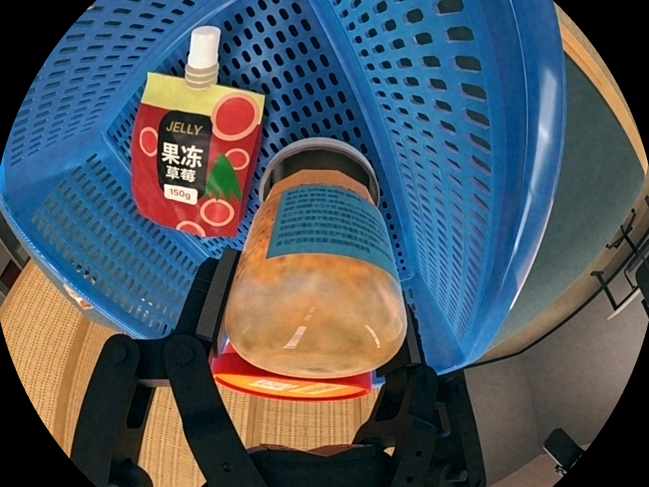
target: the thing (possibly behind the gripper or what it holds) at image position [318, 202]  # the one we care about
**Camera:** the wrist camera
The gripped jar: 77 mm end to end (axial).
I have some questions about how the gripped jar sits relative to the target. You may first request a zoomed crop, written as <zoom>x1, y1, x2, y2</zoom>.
<zoom>150, 107, 530, 487</zoom>
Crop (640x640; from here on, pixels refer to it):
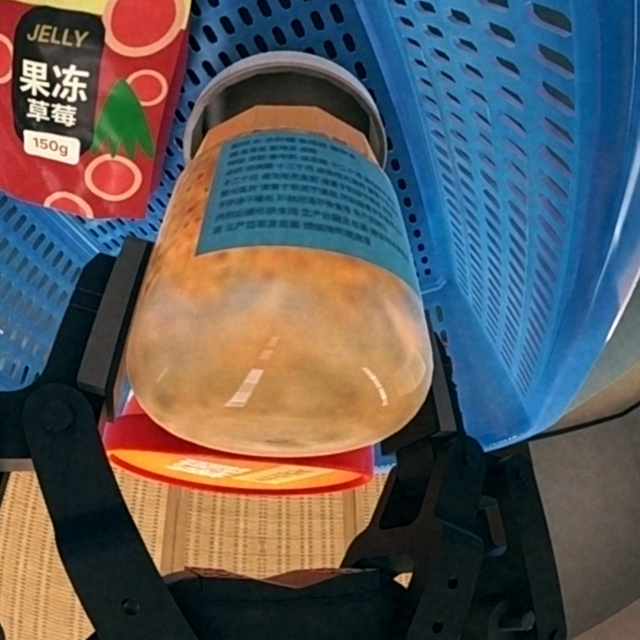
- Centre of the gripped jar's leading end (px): [285, 190]
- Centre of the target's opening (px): [284, 160]
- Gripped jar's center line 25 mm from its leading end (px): [283, 249]
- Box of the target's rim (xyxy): [190, 71, 379, 228]
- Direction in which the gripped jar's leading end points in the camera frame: [0.01, -0.72, 0.69]
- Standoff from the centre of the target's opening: 10.9 mm
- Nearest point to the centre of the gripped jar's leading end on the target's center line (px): [283, 180]
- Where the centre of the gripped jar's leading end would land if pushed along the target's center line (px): [286, 170]
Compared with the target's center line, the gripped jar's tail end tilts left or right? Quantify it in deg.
0°
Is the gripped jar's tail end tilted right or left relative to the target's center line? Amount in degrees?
0°
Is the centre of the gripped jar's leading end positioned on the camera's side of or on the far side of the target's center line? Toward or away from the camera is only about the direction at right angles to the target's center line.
Far side
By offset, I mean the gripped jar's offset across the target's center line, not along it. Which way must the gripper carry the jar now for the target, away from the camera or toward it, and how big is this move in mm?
Toward the camera, 4.0 mm.
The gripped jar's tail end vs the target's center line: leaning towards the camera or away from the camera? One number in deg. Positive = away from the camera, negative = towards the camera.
1
